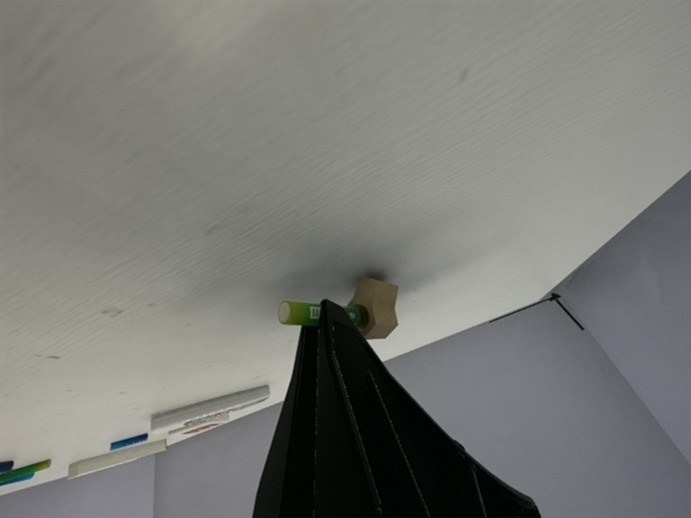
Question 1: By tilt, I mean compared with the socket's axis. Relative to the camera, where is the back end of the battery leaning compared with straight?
Away from the camera
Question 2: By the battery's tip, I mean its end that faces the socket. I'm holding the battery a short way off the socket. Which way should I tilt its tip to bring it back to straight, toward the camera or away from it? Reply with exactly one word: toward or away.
away
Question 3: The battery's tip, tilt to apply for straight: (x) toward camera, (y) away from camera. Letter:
y
